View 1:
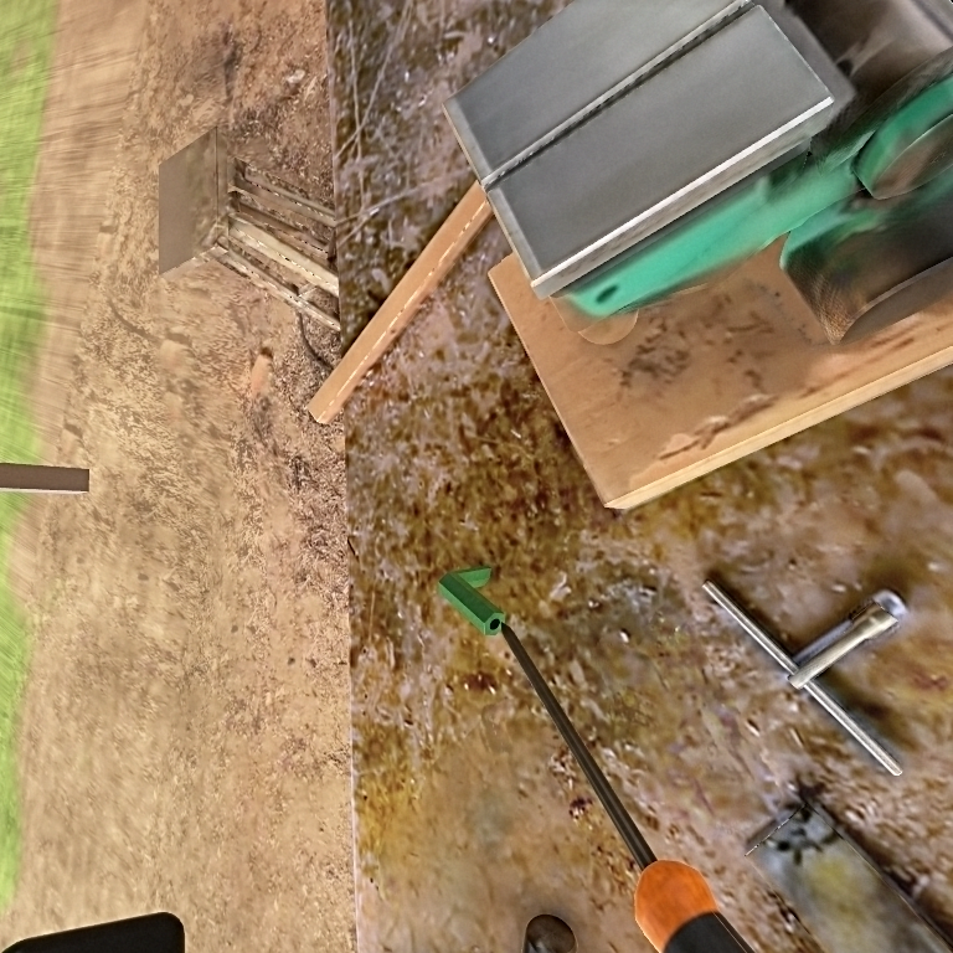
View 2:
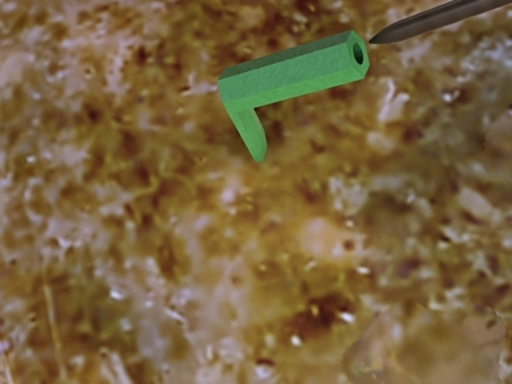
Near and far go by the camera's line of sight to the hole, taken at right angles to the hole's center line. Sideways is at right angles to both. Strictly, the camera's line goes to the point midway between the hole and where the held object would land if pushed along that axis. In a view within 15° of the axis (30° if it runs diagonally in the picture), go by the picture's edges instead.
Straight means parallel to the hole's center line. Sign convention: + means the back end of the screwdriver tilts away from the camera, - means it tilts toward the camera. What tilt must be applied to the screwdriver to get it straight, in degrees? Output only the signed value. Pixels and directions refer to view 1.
+10.6
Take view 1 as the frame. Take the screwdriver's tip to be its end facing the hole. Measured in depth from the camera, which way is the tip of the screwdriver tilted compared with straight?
Away from the camera
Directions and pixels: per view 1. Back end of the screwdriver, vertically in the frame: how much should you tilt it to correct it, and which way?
11.8°, up
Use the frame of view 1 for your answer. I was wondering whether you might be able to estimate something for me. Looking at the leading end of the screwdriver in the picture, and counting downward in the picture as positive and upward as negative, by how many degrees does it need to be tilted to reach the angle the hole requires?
+11.8°
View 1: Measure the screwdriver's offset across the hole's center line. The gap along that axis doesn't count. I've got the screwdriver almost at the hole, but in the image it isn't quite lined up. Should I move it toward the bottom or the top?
bottom
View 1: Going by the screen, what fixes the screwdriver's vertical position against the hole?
Bring it lower
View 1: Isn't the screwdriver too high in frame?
Yes
